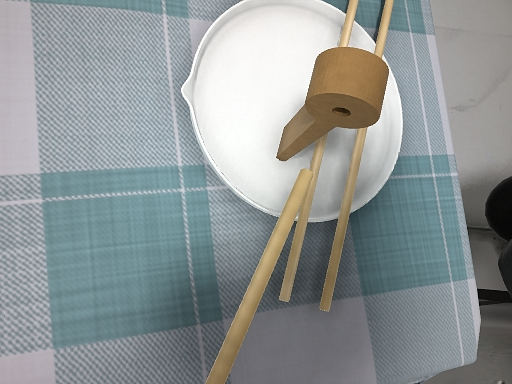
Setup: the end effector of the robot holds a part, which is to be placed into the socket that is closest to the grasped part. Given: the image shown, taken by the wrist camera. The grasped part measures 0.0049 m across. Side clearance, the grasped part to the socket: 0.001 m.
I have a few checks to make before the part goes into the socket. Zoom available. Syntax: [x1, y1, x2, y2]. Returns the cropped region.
[230, 60, 410, 240]
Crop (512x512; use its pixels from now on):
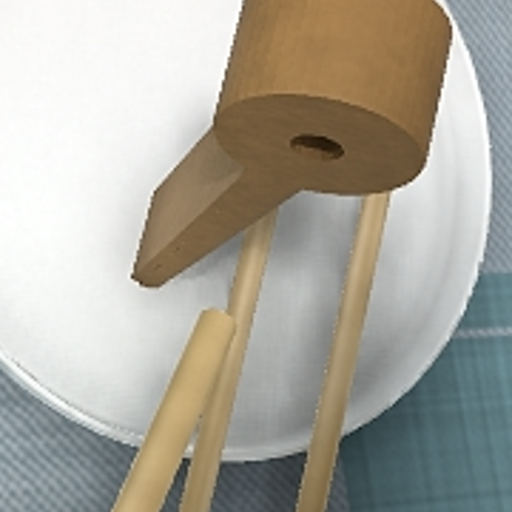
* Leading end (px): (219, 318)
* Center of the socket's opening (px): (316, 148)
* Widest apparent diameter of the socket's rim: 55 px
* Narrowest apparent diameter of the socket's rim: 24 px
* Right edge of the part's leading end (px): (238, 325)
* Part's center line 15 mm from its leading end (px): (175, 419)
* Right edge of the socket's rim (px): (344, 153)
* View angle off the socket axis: 64°
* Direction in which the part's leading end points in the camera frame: [0.39, -0.80, 0.45]
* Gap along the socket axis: 26.2 mm
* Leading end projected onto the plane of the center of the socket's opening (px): (266, 127)
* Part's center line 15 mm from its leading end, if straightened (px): (191, 435)

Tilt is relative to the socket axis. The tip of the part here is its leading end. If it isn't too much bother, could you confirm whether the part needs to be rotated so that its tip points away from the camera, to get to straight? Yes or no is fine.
No

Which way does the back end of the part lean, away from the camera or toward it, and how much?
Toward the camera, 14 degrees.

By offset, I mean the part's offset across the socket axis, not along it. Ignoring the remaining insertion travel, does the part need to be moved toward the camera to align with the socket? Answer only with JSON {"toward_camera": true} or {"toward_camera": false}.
{"toward_camera": false}

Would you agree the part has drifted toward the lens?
Yes

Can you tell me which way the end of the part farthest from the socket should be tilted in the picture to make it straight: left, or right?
Right

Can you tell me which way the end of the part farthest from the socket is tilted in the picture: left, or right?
Left
